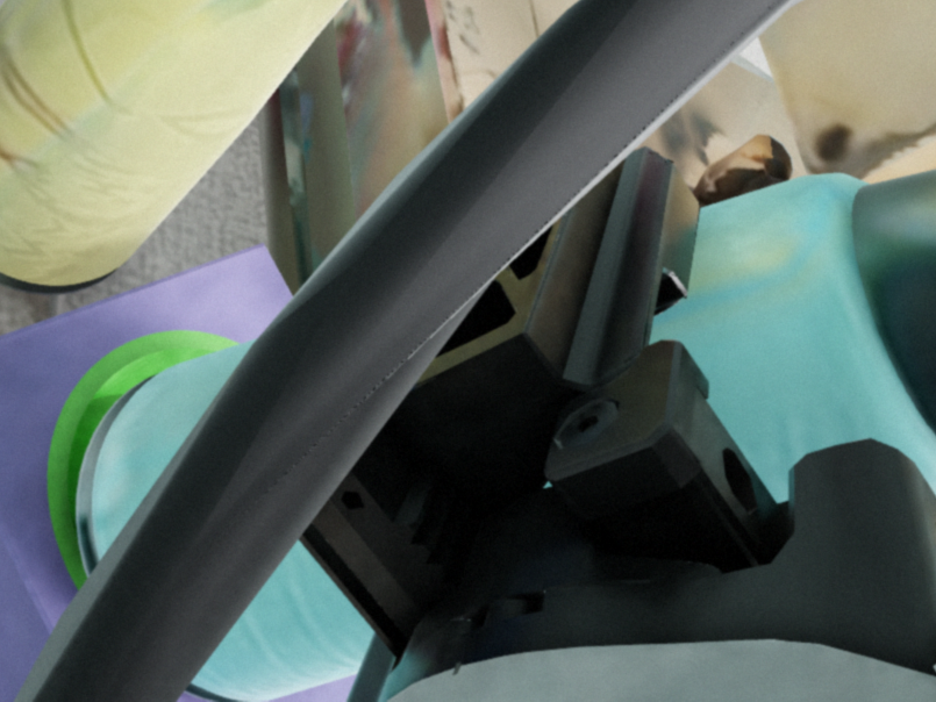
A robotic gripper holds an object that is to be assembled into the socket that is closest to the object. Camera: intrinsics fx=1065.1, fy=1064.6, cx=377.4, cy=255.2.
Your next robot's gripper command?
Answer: Swing the object's back end 6° up in the image and 3° closer to the camera, pivoting on its leading end. Shift the object 5.0 mm up in the image and 5.7 mm farther from the camera. Then slide it straight in.
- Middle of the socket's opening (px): x=219, y=502
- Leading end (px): x=220, y=527
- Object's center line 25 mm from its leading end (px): x=293, y=506
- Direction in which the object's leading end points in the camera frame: [-0.70, 0.34, 0.63]
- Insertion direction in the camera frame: [-0.63, 0.43, 0.65]
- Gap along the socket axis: 4.1 mm
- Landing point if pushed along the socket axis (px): x=210, y=532
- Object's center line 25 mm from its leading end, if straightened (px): x=285, y=496
